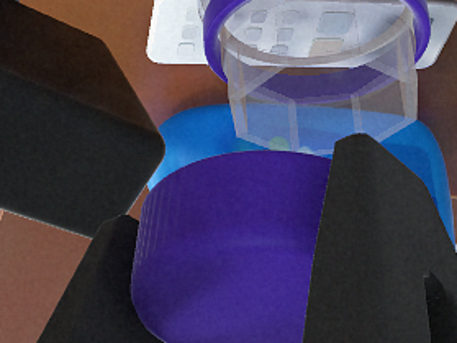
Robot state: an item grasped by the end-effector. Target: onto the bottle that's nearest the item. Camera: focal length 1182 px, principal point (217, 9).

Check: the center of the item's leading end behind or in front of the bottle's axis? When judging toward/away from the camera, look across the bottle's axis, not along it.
In front

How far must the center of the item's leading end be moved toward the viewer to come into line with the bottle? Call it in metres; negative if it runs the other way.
-0.0033

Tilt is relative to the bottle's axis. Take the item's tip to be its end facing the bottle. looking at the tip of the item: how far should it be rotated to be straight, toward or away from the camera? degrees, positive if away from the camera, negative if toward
-5.4°

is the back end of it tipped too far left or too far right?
left

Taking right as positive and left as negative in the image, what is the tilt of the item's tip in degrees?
4.3°
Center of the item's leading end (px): (270, 223)
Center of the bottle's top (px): (324, 109)
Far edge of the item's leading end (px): (277, 286)
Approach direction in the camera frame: [-0.04, -0.81, 0.59]
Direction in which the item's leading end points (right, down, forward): [0.04, -0.75, 0.66]
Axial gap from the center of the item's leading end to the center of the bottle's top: 0.0162 m
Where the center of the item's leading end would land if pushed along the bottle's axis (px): (261, 100)
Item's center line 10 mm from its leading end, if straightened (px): (276, 307)
